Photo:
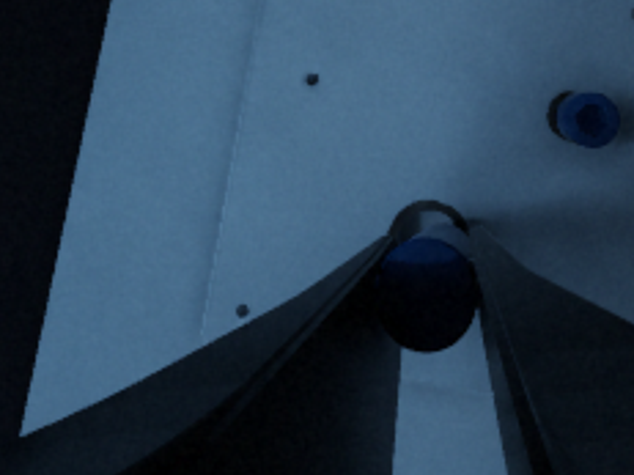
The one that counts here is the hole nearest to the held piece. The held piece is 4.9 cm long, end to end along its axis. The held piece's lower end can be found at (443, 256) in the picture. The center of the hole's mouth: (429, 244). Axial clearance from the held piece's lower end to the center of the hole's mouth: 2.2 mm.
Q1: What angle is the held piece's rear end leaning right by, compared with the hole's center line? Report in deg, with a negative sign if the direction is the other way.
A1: -3.3

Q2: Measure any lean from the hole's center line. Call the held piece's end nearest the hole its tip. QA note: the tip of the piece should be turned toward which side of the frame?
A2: Left

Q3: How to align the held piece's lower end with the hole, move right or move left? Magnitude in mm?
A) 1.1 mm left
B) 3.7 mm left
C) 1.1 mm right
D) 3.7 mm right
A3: B

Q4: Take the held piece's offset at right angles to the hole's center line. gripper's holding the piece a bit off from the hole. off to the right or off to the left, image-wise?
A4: to the right

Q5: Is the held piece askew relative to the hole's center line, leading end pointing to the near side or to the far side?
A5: Far side

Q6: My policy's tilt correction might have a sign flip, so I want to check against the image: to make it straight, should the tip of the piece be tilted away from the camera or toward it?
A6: The tip should be tilted toward the camera.

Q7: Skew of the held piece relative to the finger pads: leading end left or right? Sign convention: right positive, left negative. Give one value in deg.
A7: +0.1

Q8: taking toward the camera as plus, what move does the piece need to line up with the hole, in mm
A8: +1.7 mm
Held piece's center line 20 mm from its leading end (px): (437, 267)
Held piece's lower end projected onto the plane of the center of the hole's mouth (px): (443, 253)
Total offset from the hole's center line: 4.1 mm
